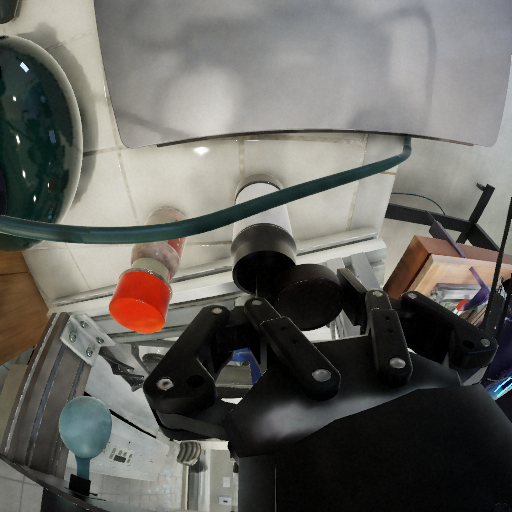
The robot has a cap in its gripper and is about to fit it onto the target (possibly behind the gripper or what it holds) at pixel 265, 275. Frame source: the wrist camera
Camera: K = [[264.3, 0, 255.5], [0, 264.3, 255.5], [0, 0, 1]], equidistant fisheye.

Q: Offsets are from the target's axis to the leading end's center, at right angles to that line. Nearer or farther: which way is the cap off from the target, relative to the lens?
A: Farther

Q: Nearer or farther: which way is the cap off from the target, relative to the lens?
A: Farther

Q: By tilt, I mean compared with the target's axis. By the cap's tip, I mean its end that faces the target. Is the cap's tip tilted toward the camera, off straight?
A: No.

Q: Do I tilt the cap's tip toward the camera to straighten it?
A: Yes.

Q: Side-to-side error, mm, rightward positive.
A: 23 mm

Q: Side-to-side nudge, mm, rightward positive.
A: -23 mm

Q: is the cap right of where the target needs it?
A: yes
